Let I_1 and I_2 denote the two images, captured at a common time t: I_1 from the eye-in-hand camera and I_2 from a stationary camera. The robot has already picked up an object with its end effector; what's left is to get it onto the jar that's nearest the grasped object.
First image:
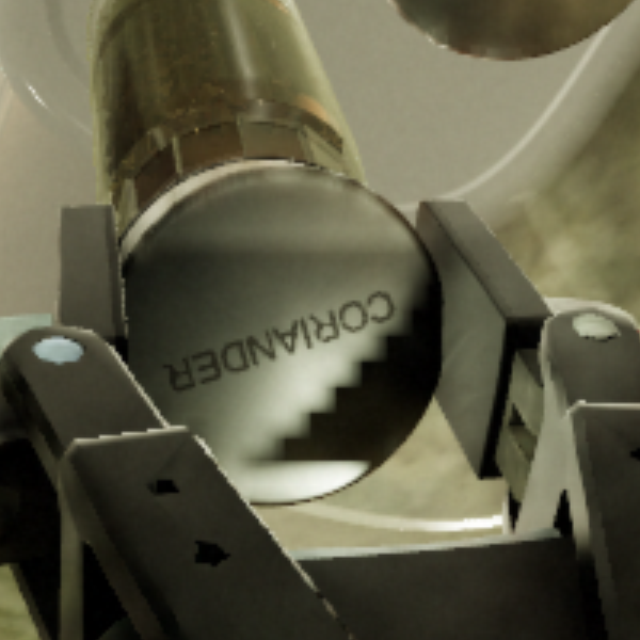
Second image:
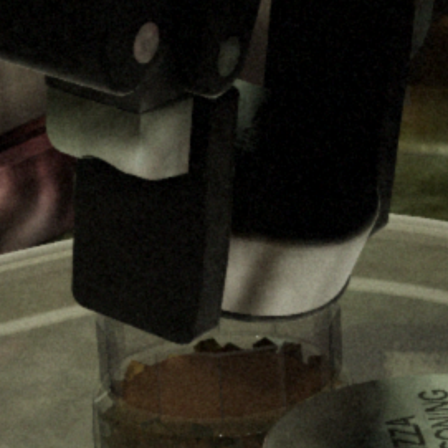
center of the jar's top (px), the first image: [247, 263]
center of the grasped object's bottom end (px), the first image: [260, 321]
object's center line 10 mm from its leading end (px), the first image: [273, 334]
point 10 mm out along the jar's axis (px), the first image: [257, 306]
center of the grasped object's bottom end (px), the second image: [211, 228]
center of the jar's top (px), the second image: [217, 310]
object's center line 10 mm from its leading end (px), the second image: [234, 176]
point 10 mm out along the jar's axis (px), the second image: [213, 249]
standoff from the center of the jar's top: 13.4 mm
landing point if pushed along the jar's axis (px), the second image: [216, 310]
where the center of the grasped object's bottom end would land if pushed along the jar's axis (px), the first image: [247, 264]
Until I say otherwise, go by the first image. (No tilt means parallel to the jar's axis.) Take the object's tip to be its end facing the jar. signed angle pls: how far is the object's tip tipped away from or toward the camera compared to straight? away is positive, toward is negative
+27.7°
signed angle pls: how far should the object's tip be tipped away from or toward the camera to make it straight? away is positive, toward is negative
-27.7°
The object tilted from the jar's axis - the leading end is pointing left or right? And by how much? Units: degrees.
left, 7.4°
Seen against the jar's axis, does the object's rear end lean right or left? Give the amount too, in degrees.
right, 7.4°
